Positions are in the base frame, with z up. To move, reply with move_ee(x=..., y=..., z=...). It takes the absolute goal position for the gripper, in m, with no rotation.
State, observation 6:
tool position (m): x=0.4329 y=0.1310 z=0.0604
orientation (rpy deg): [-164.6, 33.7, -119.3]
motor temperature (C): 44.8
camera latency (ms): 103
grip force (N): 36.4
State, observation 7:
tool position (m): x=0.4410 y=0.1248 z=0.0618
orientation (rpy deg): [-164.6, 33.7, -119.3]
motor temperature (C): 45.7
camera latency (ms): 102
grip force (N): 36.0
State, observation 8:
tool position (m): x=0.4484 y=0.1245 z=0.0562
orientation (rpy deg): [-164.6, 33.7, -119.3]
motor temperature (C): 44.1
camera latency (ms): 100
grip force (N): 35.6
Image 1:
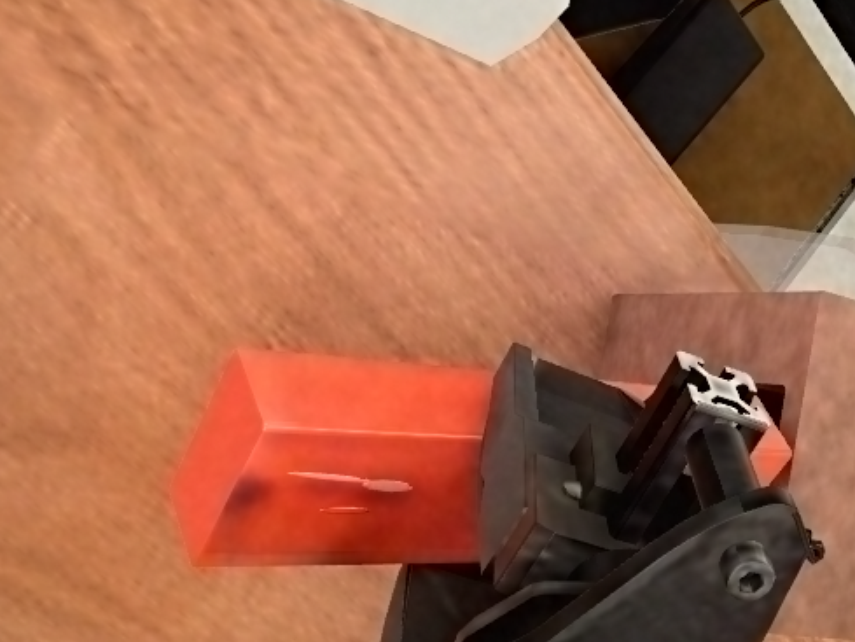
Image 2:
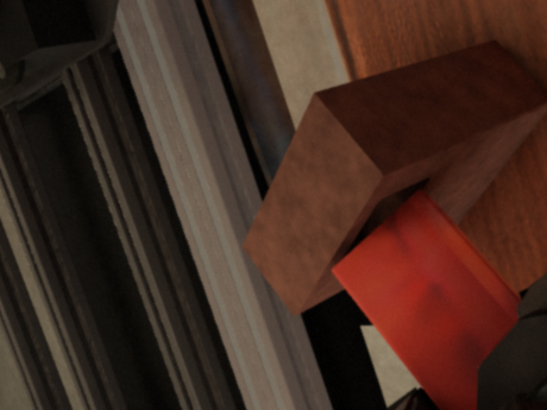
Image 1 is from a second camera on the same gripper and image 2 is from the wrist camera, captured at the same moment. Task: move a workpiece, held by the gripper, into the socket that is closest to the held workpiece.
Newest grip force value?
35.6 N
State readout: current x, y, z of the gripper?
x=0.4484 y=0.1245 z=0.0562
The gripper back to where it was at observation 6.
move_ee(x=0.4329, y=0.1310, z=0.0604)
